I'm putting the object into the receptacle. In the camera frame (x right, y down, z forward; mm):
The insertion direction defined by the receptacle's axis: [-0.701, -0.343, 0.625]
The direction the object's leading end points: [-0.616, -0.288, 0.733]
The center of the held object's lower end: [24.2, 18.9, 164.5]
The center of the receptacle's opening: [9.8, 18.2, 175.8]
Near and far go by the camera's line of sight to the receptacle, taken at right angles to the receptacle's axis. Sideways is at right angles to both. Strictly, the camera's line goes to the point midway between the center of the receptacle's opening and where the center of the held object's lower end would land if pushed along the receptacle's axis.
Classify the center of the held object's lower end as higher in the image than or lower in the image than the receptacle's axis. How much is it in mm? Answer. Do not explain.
higher, 5.6 mm
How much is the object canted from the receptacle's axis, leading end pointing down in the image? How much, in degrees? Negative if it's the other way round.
0
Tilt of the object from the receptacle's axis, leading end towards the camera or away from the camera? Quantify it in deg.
away, 9 degrees
